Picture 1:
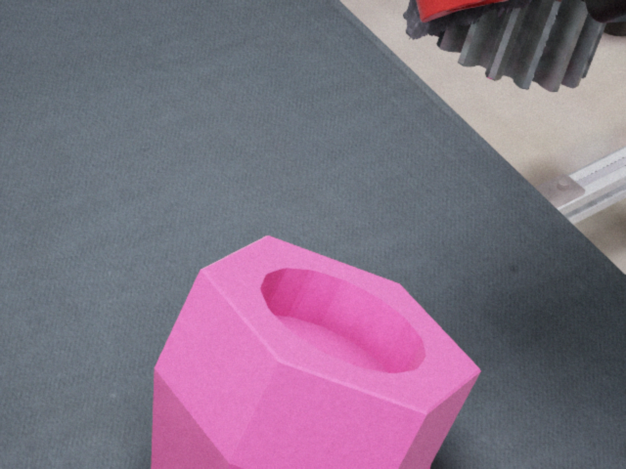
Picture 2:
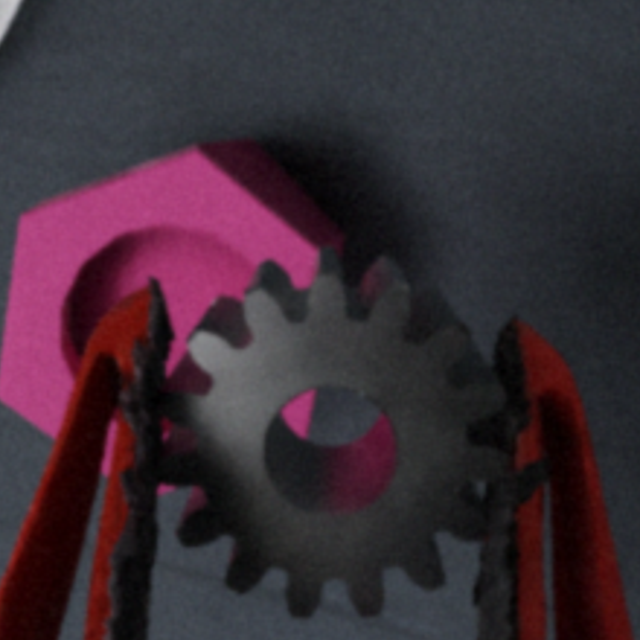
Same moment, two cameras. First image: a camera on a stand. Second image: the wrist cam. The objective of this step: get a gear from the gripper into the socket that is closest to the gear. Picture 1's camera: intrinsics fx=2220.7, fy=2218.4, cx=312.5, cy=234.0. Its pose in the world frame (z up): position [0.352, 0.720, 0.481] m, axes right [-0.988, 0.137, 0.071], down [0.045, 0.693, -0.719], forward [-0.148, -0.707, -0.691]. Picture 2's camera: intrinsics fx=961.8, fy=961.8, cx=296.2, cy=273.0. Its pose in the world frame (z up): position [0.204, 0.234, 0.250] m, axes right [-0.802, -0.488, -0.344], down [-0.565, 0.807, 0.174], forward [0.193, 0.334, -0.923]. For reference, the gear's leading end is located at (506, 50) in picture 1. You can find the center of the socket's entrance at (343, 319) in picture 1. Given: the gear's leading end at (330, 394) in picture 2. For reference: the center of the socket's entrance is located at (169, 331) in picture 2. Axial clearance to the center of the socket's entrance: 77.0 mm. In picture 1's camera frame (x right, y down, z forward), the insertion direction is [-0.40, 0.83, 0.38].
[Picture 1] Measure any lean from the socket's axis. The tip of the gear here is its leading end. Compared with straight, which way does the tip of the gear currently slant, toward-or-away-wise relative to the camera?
Away from the camera
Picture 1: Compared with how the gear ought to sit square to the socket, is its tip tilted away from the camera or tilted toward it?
Away from the camera
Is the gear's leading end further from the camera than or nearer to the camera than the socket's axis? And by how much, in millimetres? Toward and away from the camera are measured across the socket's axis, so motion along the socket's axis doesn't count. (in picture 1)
further, 24.3 mm
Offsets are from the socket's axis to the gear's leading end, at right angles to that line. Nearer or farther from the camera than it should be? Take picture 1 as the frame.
farther
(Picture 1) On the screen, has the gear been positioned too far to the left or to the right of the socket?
It has been positioned too far to the right.
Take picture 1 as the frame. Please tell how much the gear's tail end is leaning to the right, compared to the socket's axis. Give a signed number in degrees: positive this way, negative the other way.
-6
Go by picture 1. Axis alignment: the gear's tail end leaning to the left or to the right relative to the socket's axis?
left
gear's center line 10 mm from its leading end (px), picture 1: (519, 16)
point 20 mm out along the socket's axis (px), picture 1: (375, 255)
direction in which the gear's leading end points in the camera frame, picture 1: [-0.28, 0.83, 0.48]
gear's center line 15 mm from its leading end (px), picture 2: (330, 425)
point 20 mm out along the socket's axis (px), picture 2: (168, 354)
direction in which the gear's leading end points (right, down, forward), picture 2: [0.03, -0.14, 0.99]
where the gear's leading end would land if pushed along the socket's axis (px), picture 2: (276, 292)
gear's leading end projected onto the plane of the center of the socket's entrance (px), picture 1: (381, 296)
